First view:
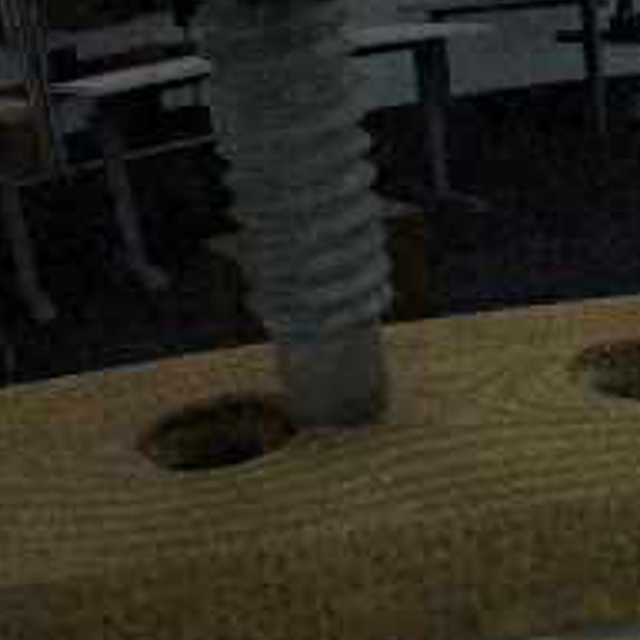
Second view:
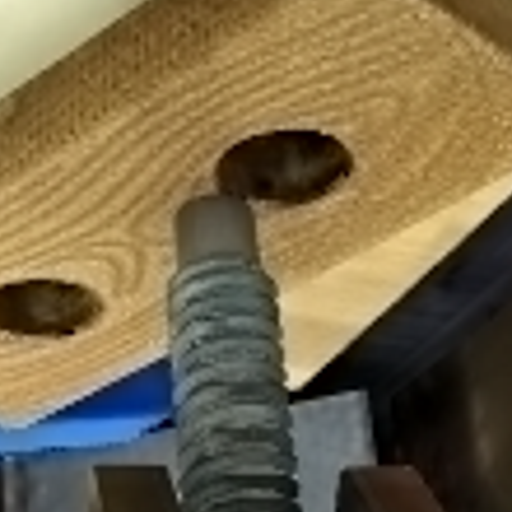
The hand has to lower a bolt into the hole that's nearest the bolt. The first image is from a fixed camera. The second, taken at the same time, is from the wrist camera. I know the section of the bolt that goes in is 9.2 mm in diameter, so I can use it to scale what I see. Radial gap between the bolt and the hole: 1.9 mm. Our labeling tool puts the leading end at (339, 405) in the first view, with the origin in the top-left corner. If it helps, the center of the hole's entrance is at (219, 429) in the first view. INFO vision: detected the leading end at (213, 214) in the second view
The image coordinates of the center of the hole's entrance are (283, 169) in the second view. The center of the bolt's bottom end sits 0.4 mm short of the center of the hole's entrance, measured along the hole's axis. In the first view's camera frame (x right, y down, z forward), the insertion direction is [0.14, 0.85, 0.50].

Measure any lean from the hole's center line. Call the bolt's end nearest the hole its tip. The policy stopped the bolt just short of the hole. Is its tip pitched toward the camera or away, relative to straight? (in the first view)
Its tip is pitched away from the camera.
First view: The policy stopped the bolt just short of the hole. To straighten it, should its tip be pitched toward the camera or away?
Its tip should be pitched toward the camera.
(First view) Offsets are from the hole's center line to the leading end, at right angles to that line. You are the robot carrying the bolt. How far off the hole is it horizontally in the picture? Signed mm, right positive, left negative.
+10 mm
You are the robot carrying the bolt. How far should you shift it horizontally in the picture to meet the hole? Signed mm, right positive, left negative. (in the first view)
-10 mm
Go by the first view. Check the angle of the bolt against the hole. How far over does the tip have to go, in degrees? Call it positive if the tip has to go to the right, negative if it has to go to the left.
-2°
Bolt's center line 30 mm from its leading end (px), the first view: (273, 31)
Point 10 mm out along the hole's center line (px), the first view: (196, 313)
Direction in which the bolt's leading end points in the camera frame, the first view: [0.16, 0.83, 0.54]
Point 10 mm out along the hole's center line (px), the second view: (294, 256)
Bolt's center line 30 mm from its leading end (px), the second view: (238, 479)
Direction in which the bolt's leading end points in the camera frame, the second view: [-0.02, -0.81, 0.58]
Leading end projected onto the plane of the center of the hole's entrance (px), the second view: (213, 211)
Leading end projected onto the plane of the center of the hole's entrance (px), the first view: (339, 409)
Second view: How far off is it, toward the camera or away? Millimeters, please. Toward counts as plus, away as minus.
-6 mm
